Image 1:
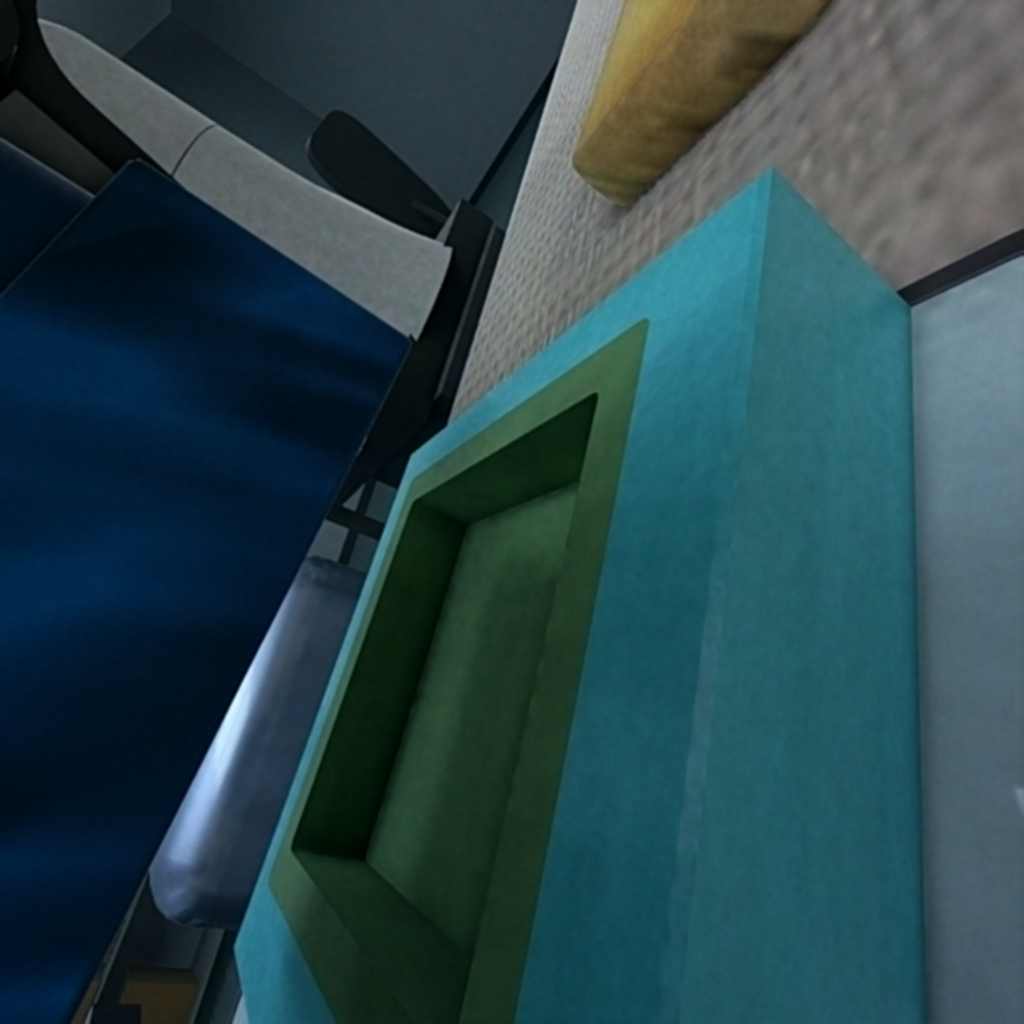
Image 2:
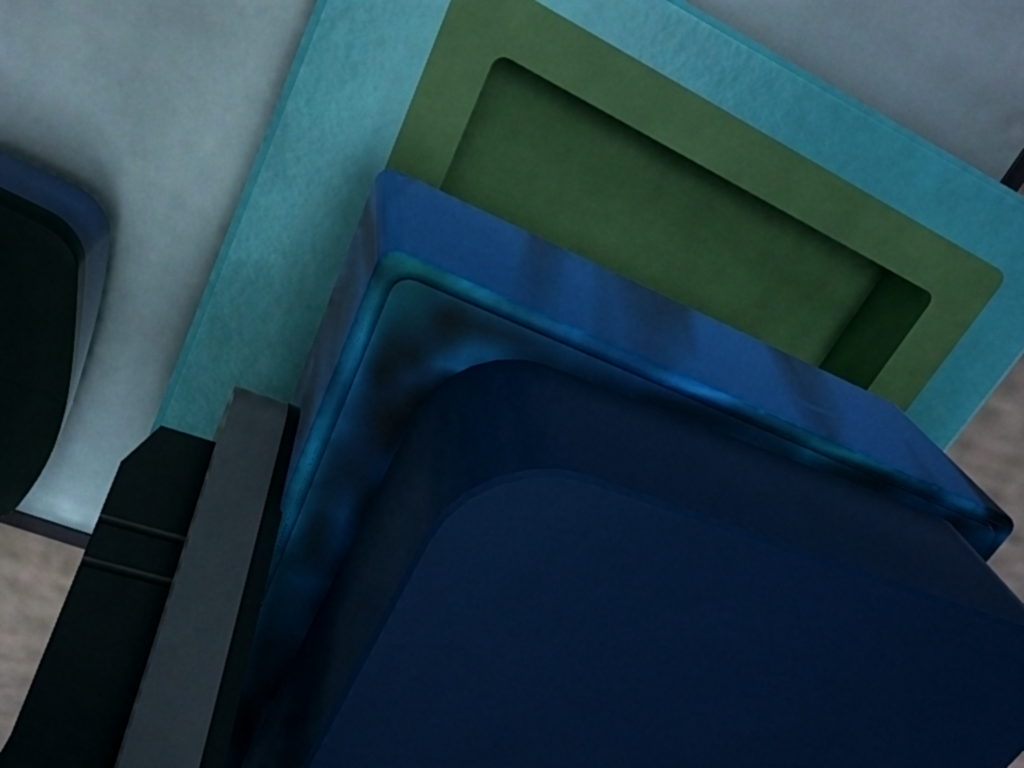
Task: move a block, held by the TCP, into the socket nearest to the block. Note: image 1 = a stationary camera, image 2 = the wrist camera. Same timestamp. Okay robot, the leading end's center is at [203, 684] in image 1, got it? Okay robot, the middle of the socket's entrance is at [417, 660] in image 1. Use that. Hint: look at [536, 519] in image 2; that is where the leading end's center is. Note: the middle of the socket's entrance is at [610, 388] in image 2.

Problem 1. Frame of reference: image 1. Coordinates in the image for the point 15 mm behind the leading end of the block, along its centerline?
[56, 636]
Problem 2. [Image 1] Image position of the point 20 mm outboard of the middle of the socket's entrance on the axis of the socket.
[290, 620]
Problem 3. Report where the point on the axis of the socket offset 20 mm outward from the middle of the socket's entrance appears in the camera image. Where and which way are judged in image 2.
[636, 457]
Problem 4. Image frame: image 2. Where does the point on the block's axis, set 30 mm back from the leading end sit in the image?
[587, 713]
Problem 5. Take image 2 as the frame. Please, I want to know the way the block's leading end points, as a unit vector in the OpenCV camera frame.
[-0.14, -0.47, 0.87]
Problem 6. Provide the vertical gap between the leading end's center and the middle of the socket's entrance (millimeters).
27.6 mm
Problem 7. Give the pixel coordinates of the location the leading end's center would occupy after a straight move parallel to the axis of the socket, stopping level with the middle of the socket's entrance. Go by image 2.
[518, 413]
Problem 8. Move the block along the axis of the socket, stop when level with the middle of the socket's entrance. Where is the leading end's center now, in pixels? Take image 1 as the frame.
[419, 738]
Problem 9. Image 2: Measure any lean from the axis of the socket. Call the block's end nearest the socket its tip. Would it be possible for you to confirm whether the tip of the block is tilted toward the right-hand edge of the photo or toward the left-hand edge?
It is tilted toward the left-hand edge.
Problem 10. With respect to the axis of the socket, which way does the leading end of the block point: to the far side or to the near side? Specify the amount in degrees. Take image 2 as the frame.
near side, 3 degrees
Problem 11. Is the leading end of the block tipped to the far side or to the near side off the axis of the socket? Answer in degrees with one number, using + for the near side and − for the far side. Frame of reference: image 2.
3
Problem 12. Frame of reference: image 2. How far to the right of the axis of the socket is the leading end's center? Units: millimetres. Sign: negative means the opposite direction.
-14.0
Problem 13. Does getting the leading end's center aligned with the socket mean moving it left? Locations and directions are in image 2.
no
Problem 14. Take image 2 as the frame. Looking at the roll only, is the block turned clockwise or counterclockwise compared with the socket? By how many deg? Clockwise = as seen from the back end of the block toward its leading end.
counterclockwise, 1 degree
